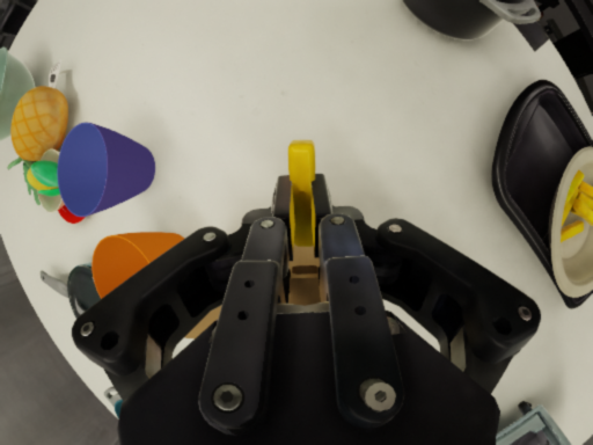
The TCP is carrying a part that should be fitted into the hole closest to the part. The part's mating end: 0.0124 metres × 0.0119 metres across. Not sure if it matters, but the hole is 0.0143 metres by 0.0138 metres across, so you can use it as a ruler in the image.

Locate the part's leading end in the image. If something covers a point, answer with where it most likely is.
[305, 242]
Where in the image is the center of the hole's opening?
[305, 269]
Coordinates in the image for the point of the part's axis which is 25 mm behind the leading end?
[303, 199]
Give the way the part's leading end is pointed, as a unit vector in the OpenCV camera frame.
[0.05, 0.86, 0.51]
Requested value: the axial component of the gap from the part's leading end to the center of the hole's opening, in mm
15.2 mm
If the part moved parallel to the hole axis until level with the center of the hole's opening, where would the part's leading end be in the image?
[305, 269]
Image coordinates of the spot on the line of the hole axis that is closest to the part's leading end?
[304, 242]
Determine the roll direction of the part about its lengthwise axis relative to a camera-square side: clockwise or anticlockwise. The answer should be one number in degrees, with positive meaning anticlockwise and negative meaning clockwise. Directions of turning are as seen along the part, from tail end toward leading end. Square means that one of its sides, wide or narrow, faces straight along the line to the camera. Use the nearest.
-4.7
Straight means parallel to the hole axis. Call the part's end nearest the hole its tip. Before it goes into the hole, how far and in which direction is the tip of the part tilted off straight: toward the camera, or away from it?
21.8° away from the camera
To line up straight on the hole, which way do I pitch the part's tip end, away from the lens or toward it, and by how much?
Toward the lens, 21.8°
